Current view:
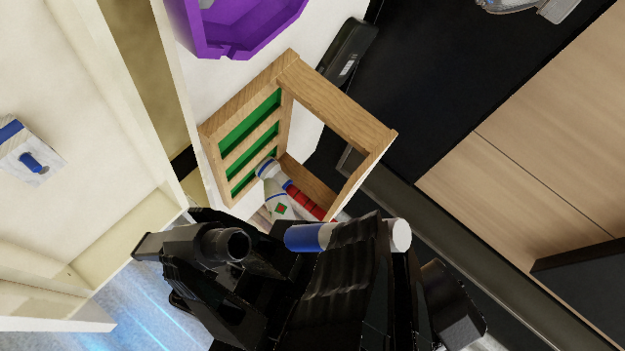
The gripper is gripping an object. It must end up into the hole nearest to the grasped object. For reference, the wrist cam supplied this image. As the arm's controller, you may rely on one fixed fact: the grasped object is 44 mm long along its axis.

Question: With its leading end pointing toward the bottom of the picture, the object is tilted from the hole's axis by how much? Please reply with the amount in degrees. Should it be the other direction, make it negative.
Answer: 0
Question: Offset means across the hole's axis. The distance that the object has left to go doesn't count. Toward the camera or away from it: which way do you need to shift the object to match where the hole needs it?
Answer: Away
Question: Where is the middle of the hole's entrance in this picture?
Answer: (239, 244)
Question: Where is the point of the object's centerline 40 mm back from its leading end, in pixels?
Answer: (389, 235)
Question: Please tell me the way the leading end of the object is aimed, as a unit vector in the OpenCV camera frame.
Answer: [-0.68, 0.14, 0.72]
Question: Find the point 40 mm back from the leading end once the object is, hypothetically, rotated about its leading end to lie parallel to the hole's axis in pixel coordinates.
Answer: (391, 235)
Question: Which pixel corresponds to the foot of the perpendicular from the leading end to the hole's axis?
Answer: (297, 243)
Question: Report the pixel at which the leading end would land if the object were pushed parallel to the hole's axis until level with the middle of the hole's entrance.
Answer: (234, 240)
